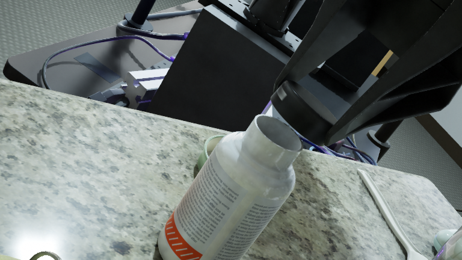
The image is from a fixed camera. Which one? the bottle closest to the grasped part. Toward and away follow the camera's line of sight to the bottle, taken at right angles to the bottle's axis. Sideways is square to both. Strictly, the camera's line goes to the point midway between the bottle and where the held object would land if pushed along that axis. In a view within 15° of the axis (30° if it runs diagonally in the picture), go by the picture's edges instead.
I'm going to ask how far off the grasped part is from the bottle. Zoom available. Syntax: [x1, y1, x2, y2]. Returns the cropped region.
[220, 50, 350, 180]
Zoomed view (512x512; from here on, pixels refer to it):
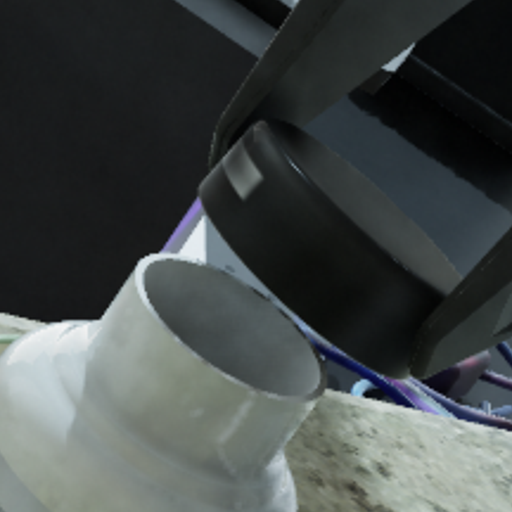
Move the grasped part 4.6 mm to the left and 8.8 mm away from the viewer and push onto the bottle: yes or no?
No. That move goes the wrong way. Swing the grasped part's top 8 degrees to the left and 10 degrees toward the viewer, pivoting on its bottom. Shift the grasped part 4.6 mm to the left and 8.8 mm toward the viewer. Then push it straight on.
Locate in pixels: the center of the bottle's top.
(232, 325)
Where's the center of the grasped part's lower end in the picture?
(303, 282)
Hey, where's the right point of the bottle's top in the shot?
(326, 392)
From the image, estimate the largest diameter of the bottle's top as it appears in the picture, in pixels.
227 px
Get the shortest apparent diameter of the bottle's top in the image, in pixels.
91 px
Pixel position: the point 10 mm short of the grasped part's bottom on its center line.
(351, 231)
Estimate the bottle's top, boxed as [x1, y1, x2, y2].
[135, 253, 327, 402]
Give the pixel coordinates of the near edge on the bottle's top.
(203, 364)
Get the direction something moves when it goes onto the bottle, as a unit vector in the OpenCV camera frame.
[-0.49, 0.75, 0.44]
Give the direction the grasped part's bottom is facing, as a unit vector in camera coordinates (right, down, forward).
[-0.64, 0.71, 0.29]
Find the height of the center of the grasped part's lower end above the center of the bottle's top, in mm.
8.0 mm
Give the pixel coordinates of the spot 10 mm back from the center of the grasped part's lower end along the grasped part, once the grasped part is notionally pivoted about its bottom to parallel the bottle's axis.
(341, 227)
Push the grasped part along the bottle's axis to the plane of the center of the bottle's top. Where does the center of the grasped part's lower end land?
(273, 324)
